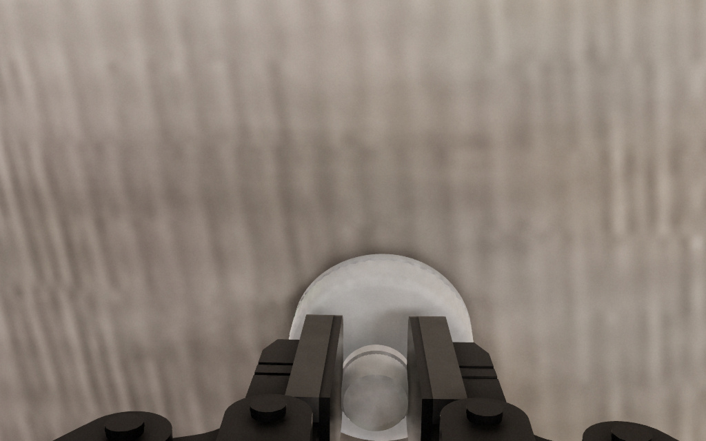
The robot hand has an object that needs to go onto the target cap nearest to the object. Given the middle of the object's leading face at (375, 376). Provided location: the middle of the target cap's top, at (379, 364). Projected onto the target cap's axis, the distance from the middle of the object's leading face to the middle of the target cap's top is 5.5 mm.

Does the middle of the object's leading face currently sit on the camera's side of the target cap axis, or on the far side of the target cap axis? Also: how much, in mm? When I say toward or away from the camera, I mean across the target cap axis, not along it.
camera's side, 0.1 mm

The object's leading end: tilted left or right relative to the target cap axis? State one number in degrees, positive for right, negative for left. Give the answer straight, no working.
-1
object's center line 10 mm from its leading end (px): (375, 402)
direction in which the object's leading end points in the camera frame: [0.04, -0.30, 0.95]
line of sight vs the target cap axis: 29°
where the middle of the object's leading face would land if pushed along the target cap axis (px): (376, 363)
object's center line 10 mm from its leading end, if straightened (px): (374, 403)
